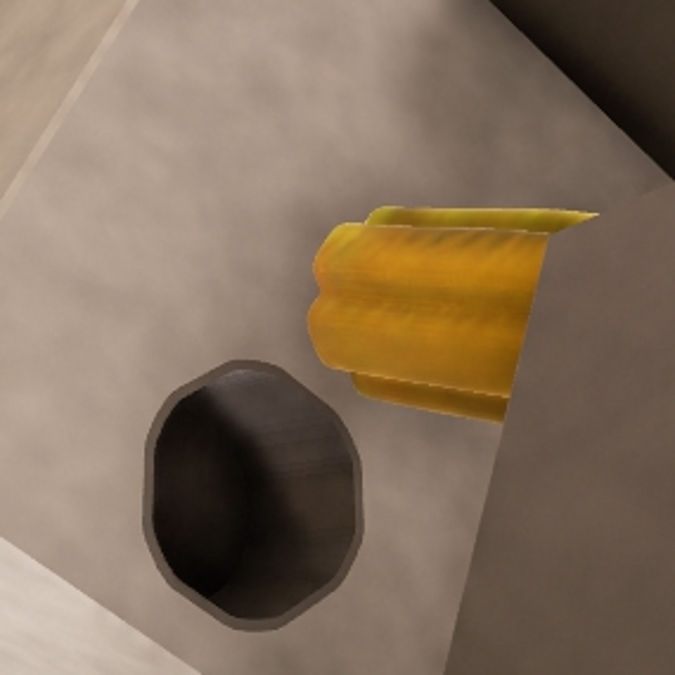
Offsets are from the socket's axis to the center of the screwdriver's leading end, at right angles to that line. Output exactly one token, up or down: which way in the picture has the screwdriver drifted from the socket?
up
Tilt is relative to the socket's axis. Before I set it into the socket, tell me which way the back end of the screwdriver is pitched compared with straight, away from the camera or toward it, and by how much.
Toward the camera by 6°
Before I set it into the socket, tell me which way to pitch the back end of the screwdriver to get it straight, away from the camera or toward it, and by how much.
Away from the camera by 6°
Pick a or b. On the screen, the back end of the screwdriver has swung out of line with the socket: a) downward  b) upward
a
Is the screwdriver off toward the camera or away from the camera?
toward the camera
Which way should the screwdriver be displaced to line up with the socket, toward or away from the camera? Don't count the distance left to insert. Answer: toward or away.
away
